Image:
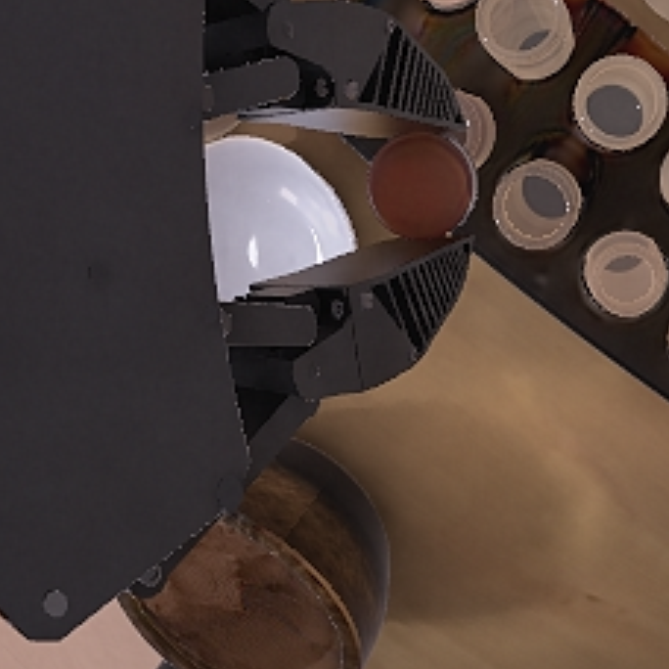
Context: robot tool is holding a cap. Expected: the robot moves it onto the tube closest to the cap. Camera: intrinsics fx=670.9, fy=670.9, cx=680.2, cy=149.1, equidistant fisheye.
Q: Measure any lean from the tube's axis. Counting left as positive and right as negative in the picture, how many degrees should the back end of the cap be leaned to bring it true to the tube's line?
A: 6.8°
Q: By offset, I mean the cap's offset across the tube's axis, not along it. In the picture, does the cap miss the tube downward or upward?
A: It misses downward in the picture.
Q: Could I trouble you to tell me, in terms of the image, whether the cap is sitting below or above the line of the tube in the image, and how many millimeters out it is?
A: Below, 15 mm
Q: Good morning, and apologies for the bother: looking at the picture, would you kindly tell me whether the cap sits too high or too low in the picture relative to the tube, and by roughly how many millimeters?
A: Too low, by 15 mm
